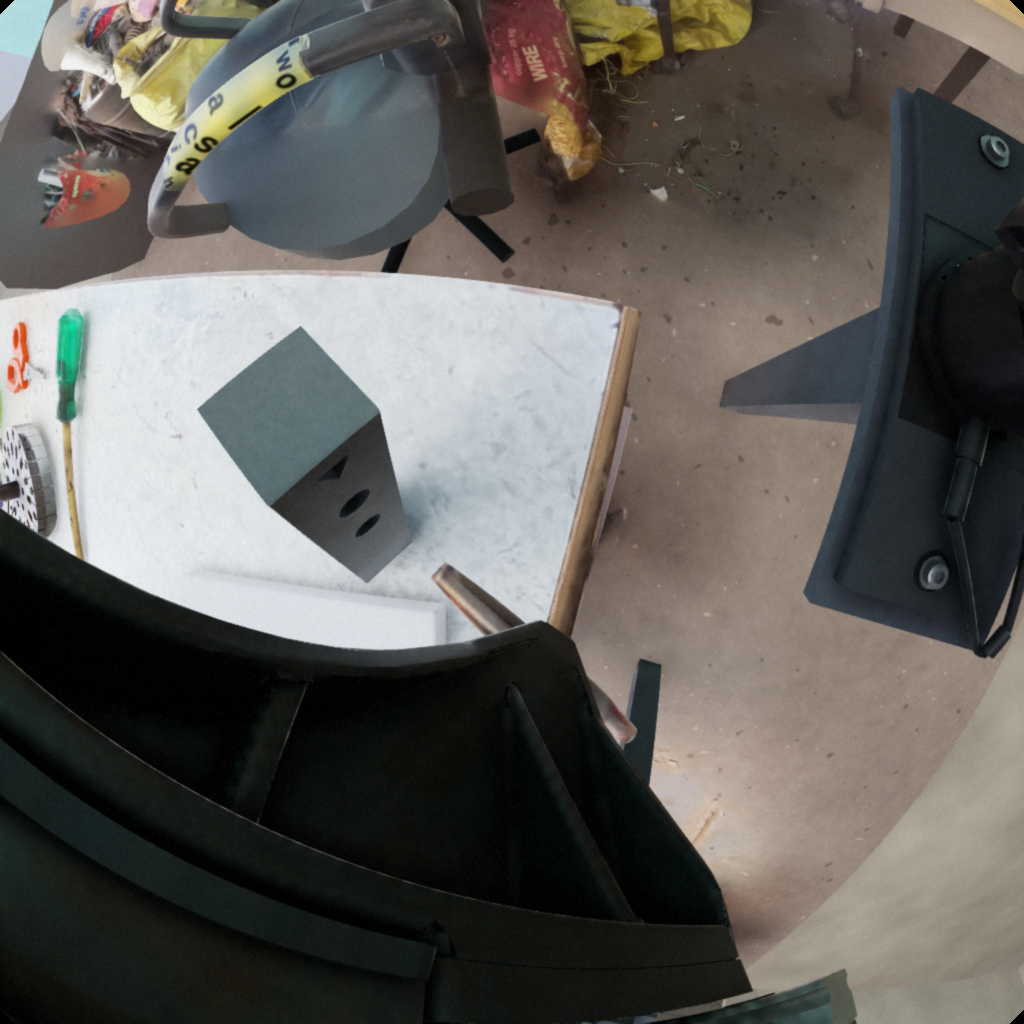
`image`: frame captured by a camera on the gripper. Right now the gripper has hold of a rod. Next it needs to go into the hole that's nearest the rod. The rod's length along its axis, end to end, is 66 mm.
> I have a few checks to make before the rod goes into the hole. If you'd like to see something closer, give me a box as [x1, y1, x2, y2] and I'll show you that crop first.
[340, 430, 570, 660]
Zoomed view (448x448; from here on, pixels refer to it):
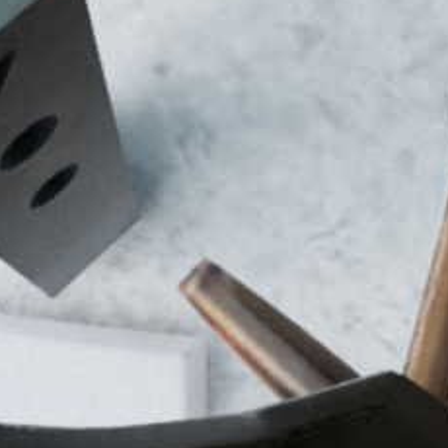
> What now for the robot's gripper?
Tilt the rod's back end 4° left and 7° toward the camera, pivoting on its leading end. Shift the rod 4 mm left and 2 mm away from the camera. Then slide it straight in.
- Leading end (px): (190,271)
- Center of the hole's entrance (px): (28,143)
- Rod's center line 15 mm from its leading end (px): (283,355)
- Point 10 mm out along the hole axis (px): (80,200)
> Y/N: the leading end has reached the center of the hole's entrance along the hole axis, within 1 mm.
No
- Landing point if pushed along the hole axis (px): (48,118)
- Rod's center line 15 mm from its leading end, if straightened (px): (278,362)
